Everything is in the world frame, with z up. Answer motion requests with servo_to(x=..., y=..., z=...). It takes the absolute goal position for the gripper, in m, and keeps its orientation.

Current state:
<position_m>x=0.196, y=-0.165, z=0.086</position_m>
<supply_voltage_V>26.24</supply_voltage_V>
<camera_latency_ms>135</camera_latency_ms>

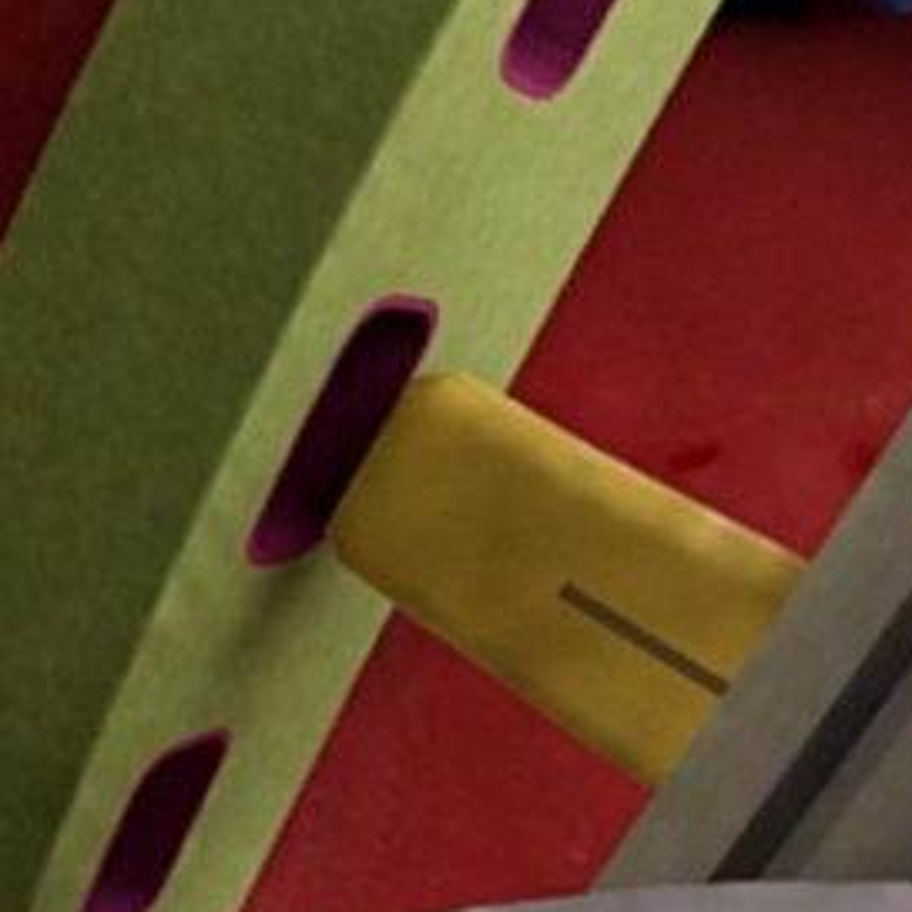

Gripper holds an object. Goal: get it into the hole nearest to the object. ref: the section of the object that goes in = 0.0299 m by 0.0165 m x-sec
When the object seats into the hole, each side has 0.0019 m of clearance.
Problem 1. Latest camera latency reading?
135 ms
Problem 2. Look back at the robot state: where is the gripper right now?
x=0.196, y=-0.165, z=0.086
